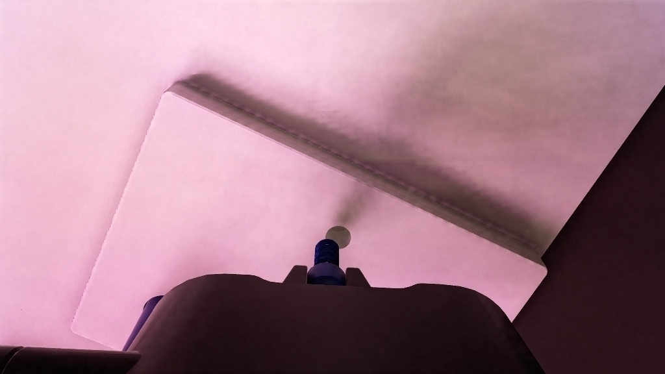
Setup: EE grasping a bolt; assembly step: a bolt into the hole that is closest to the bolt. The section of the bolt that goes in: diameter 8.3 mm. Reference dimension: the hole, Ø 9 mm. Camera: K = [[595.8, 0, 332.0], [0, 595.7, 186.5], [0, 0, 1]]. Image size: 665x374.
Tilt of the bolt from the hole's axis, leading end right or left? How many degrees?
Right, 1 deg
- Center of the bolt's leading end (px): (327, 248)
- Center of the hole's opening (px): (338, 237)
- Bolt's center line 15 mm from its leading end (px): (325, 270)
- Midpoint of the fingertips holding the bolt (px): (321, 279)
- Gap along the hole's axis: 0.0085 m
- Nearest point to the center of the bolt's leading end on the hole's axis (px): (338, 249)
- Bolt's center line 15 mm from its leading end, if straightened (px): (326, 270)
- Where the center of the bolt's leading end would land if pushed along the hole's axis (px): (327, 237)
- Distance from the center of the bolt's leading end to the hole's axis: 0.0039 m
